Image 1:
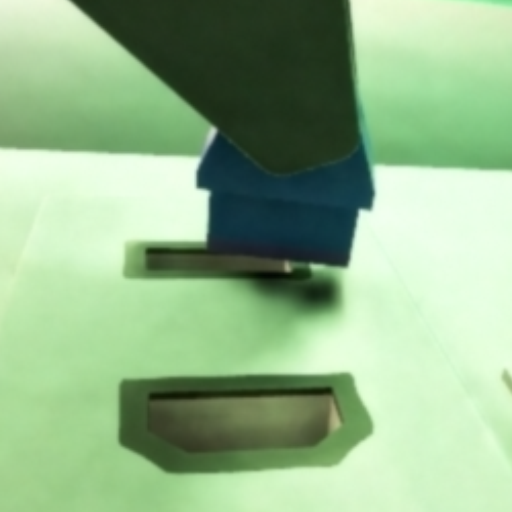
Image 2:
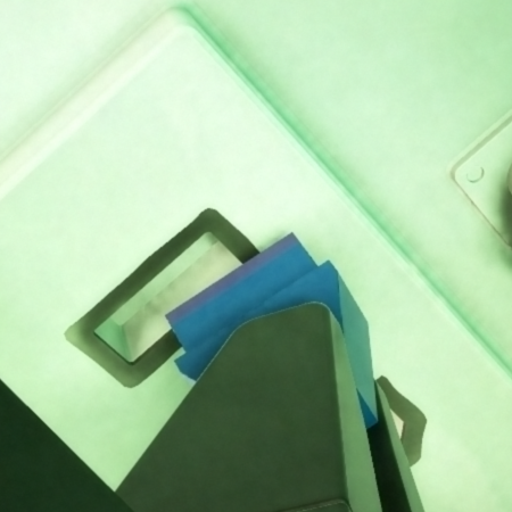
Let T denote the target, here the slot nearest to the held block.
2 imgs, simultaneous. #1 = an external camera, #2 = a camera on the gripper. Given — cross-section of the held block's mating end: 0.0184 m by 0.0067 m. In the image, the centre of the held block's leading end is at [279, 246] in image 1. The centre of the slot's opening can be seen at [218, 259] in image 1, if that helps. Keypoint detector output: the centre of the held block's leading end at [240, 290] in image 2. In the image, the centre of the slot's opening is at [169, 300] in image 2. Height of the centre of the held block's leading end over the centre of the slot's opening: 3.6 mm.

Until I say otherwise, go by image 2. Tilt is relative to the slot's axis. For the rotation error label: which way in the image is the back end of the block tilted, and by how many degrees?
Right, 5°
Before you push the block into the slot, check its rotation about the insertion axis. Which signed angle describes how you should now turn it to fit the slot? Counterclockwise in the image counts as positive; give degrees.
+10°
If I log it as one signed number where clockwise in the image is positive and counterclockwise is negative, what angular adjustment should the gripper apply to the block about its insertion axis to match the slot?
-10°
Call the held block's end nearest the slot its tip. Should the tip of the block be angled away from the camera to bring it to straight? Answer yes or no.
yes
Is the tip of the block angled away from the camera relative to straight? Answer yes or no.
no
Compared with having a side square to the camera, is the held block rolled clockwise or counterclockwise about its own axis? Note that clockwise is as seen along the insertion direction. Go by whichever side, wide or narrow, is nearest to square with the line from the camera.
counterclockwise
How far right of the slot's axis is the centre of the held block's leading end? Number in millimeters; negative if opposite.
8.4
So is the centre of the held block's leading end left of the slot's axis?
no
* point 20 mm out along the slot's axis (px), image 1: [220, 108]
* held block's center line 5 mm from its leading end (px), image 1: [283, 213]
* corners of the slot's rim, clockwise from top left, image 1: [144, 247], [286, 249], [293, 271], [143, 270]
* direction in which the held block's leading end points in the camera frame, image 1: [-0.16, 0.74, 0.65]
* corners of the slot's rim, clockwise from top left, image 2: [90, 332], [208, 229], [247, 267], [132, 368]
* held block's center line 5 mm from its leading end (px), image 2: [254, 313]
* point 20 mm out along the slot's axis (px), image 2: [199, 384]
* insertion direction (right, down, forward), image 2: [-0.25, -0.47, 0.85]
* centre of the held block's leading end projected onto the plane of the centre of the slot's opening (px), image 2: [234, 277]
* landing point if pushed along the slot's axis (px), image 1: [278, 271]
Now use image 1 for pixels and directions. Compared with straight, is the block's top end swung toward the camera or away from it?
The top end is swung toward the camera.
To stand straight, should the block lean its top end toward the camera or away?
away
